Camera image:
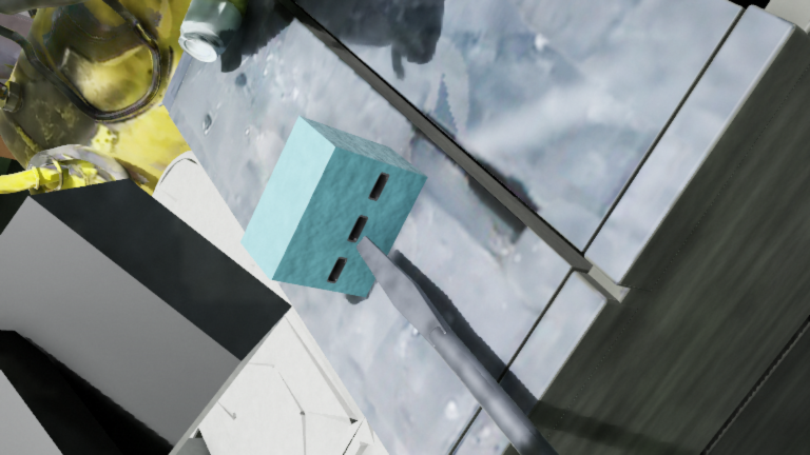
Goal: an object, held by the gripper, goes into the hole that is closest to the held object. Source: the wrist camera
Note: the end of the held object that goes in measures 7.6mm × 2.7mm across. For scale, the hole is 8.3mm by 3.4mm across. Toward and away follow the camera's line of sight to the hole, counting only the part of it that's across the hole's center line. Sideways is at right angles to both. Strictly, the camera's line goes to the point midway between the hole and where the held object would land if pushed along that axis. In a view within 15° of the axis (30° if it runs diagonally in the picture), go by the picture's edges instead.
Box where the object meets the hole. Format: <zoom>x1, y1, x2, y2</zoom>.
<zoom>300, 200, 410, 310</zoom>
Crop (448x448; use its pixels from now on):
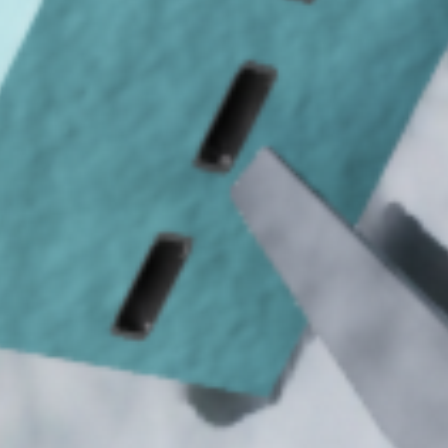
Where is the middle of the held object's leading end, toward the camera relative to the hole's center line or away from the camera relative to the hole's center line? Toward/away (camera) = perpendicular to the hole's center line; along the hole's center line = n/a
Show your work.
Leading end at [248, 170], hole at [235, 118]
Gap along the axis ≈ 2.9 mm
Pushed straight in, it lands at [230, 152]
Its miss has a component of 20.4 px away from the camera
Scale that way ≈ 9.52 px/mm
Offset = 20.4 / 9.52 = 2.1 mm
Final answer: away
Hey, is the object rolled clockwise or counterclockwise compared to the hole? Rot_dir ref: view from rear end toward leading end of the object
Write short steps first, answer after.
Across its leading end, its midline runs from [228, 195] to [269, 144]
Matched to the hole, that would run from [233, 197] to [264, 141]
So it's rolled about 13° clockwise
Final answer: clockwise
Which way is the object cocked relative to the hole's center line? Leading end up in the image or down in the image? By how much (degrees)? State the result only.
up, 4°
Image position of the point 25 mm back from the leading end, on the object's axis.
[400, 352]
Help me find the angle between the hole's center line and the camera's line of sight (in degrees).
42°
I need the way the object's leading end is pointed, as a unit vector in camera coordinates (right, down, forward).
[-0.48, -0.51, 0.71]
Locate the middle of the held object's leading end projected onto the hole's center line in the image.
[253, 135]
